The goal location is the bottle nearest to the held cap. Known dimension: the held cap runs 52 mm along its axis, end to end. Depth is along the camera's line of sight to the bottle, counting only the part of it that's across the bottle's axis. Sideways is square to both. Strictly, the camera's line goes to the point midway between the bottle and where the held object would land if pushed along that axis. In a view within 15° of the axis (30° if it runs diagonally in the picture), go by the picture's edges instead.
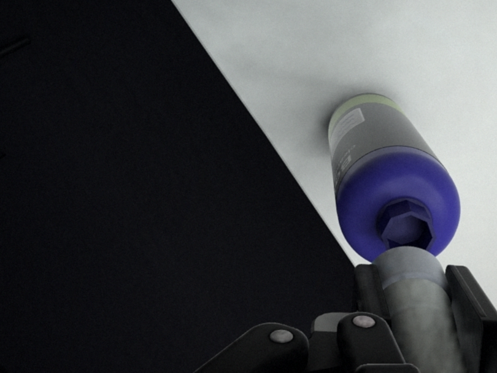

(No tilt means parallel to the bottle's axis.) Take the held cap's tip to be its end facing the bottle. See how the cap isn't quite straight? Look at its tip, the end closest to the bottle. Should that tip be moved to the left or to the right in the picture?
Left
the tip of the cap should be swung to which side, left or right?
left
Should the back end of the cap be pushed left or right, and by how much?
Right, 3°
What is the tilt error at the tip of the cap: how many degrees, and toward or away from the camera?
5° toward the camera
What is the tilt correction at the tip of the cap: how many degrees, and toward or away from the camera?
5° away from the camera
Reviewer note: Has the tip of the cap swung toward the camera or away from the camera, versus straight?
The tip has swung 5° toward the camera.
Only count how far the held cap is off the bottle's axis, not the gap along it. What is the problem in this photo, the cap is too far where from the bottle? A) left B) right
A
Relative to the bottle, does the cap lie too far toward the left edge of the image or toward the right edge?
It lies too far toward the left edge.
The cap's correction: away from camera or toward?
Toward the camera.
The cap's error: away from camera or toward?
Away from the camera.
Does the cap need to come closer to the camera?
Yes.
